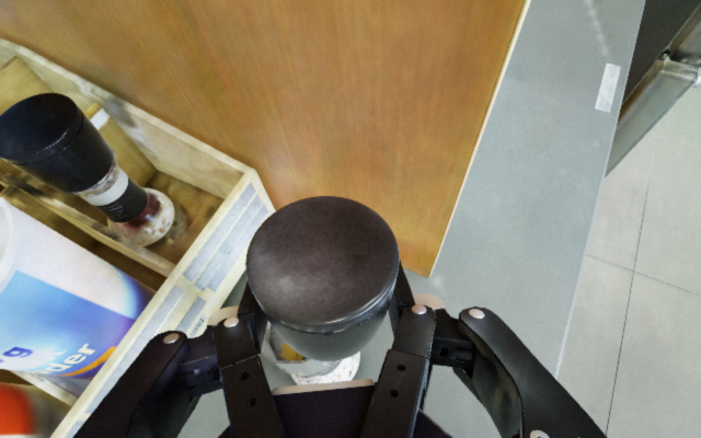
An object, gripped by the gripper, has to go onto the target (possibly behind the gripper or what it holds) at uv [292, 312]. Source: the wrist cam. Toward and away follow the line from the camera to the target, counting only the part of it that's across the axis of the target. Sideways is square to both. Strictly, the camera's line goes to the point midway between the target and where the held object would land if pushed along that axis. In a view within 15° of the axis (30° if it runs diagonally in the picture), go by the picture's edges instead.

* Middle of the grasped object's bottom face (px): (329, 308)
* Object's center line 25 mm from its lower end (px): (326, 283)
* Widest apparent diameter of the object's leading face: 107 px
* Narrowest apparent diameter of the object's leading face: 98 px
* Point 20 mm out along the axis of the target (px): (284, 301)
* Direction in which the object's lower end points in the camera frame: [0.02, 0.62, 0.78]
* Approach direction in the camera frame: [0.06, 0.47, 0.88]
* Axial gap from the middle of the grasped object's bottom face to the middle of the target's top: 6.7 mm
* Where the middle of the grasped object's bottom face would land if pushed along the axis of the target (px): (331, 312)
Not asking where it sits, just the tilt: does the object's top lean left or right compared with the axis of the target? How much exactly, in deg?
Right, 8 deg
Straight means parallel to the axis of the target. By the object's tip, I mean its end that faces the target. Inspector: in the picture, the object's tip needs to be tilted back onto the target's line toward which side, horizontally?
Right
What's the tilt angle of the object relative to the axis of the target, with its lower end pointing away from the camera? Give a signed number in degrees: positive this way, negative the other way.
-7
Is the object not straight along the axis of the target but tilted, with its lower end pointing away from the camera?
No
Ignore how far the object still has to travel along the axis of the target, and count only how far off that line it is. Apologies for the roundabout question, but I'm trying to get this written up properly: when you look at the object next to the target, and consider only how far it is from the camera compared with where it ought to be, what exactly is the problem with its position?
It's too close to the camera
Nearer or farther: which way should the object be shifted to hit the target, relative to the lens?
Farther
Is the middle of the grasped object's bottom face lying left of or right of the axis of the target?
Right
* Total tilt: 11 deg
